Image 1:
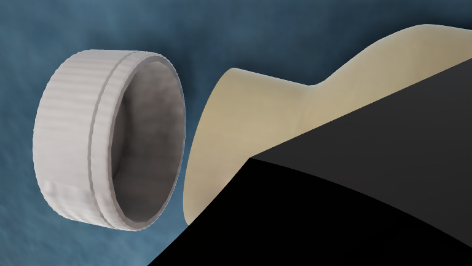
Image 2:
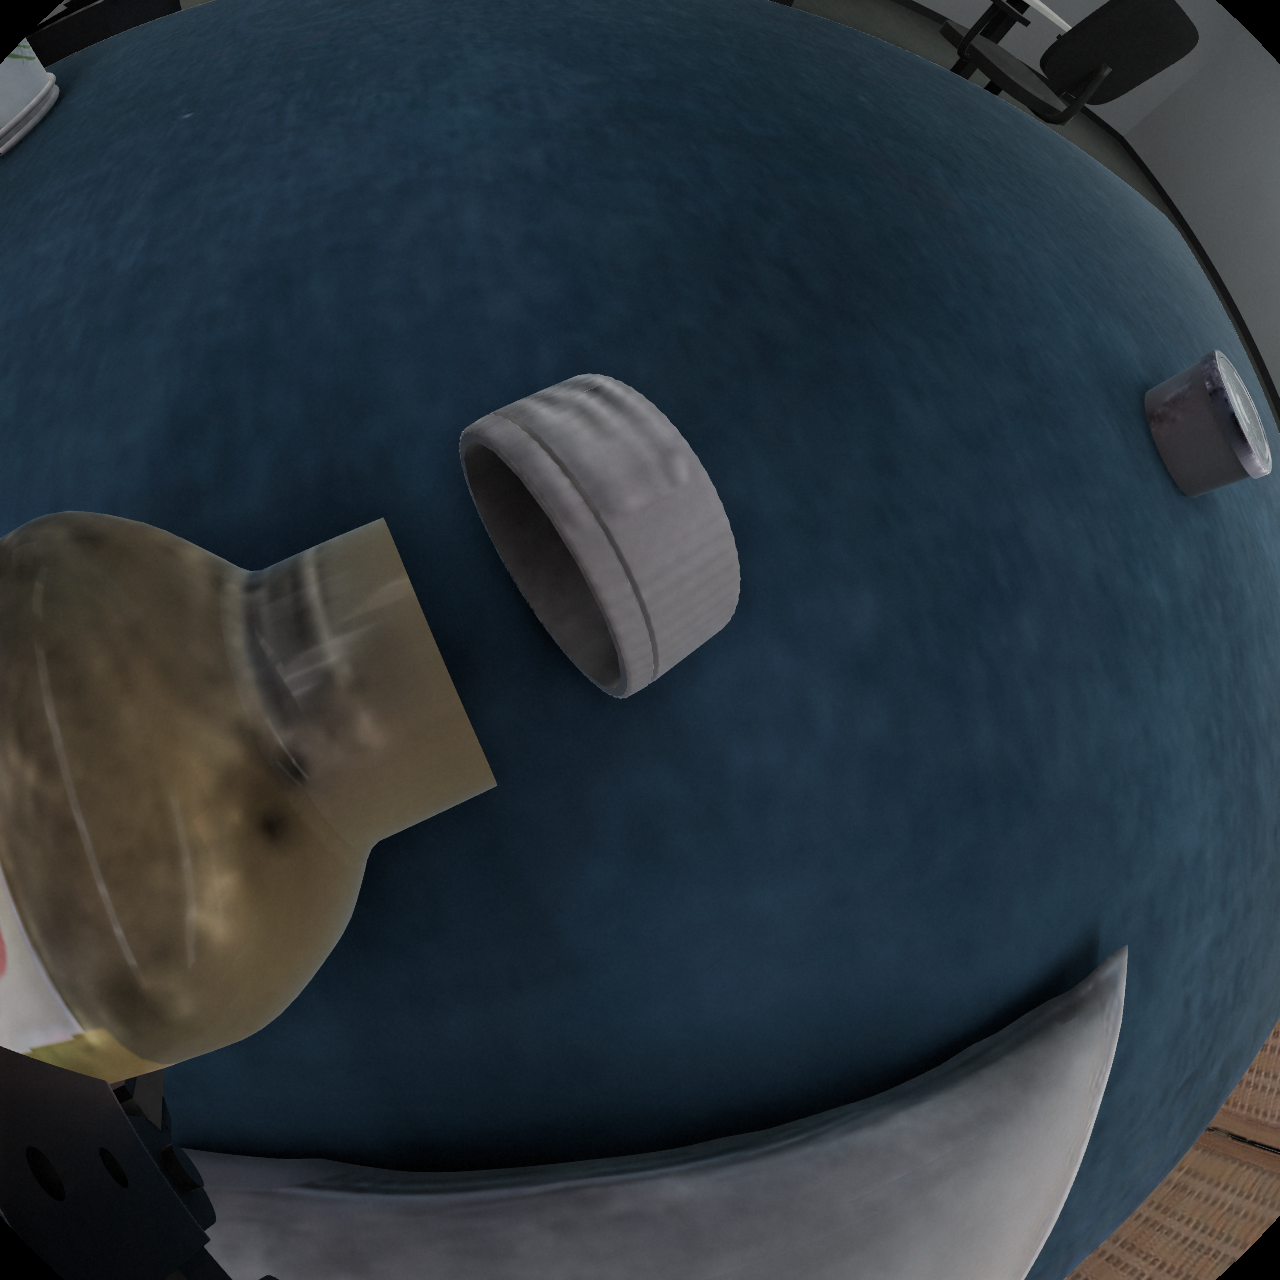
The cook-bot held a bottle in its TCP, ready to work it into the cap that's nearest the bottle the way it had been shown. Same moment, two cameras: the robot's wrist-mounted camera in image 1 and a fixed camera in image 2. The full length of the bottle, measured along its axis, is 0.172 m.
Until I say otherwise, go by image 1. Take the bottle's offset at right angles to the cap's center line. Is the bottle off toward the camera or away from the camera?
toward the camera

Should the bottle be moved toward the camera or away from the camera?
away from the camera

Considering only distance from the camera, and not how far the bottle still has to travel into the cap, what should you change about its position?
Move it farther from the camera

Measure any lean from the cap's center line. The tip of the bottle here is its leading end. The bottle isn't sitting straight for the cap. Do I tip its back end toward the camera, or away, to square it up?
Toward

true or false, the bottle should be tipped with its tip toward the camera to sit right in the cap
false

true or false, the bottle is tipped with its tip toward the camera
true

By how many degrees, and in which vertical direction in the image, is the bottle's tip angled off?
9° up
